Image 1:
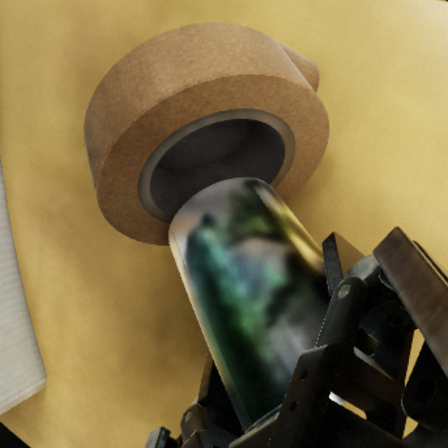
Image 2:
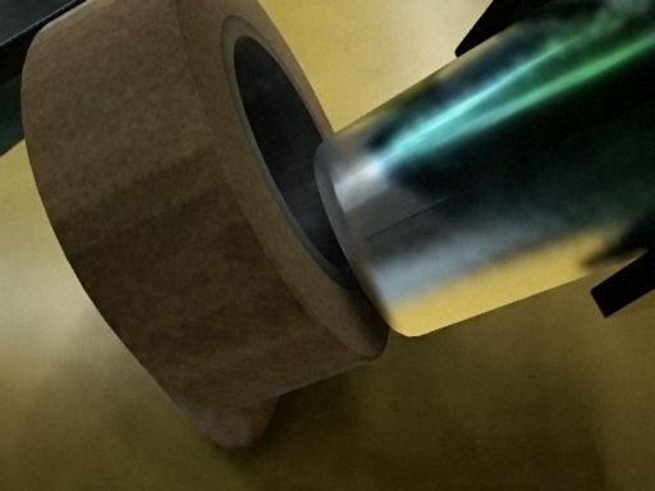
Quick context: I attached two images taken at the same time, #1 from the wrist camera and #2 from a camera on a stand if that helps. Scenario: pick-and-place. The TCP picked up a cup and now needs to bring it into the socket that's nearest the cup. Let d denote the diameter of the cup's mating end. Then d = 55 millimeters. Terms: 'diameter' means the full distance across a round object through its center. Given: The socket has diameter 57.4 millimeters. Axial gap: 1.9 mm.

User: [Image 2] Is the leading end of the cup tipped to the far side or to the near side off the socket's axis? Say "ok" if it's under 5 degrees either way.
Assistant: ok
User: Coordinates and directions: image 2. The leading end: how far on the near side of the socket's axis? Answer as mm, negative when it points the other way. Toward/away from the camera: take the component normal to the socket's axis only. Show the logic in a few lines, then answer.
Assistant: Image 2: leading end at [357, 244], socket at [301, 153]
Image 1: leading end at [220, 214], socket at [219, 173]
Let g be the gap along the axis, d the offset away from image 2's camera, and s the offset downward in image 2
s ≈ 24.7 mm
In image 2 it looks 3.2 mm out along the axis: 0.97 g + 0.24 d - 0.02 s = 3.2
In image 1 it looks -7.2 mm across the axis (right is positive): 0.83 d - 0.55 s = -7.2
Solving: g = 1.9 mm, d = 7.7 mm
=> -7.7
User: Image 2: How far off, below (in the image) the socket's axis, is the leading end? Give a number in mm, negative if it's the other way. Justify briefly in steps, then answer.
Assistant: Leading end at [357, 244], socket at [301, 153]
Gap along the axis ≈ 1.9 mm
Pushed straight in, it lands at [350, 246]
Its miss has a component of 105.1 px toward the bottom of the picture
Scale that way ≈ 4.26 px/mm
Offset = 105.1 / 4.26 = 24.7 mm
=> 24.7
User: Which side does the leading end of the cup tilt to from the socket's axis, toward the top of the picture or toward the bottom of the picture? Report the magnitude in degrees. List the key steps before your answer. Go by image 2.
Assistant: Leading end at [357, 244]
50 mm back along its center line: [555, 149]
If it were straight, that would be at [561, 159]
The difference has a component of 10.5 px toward the top of the picture
At about 4.46 px/mm, that's 10.5 / 4.46 = 2.4 mm
Its rear end leans asin(2.4 / 50) = 3° that way, so its leading end points toward the bottom of the picture
=> 3 degrees down
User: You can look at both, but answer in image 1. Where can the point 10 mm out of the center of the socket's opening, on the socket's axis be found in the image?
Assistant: [228, 192]
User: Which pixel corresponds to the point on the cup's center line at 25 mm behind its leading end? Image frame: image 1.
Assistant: [244, 259]
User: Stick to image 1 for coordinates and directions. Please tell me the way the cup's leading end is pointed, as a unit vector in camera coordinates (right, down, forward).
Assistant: [-0.47, -0.70, 0.54]
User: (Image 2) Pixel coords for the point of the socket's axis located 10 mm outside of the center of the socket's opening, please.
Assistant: [340, 135]
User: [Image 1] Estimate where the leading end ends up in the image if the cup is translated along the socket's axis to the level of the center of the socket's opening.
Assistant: [219, 211]
